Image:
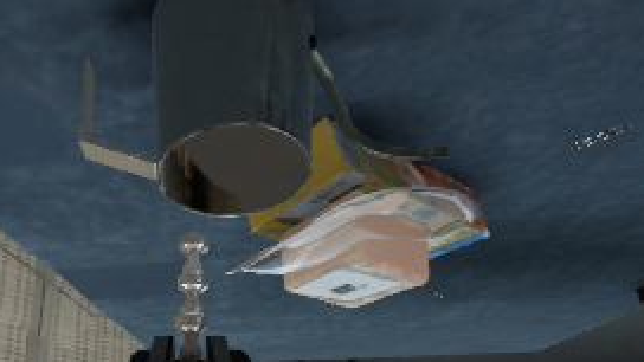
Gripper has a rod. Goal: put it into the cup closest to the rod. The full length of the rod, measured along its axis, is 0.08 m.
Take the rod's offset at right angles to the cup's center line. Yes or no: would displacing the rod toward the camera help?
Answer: No

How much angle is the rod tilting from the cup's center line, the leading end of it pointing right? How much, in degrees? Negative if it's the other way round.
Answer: 1
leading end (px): [194, 238]
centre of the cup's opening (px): [233, 177]
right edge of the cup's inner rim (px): [308, 175]
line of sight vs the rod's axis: 63°
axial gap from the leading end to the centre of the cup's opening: 32.9 mm
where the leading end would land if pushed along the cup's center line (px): [194, 165]
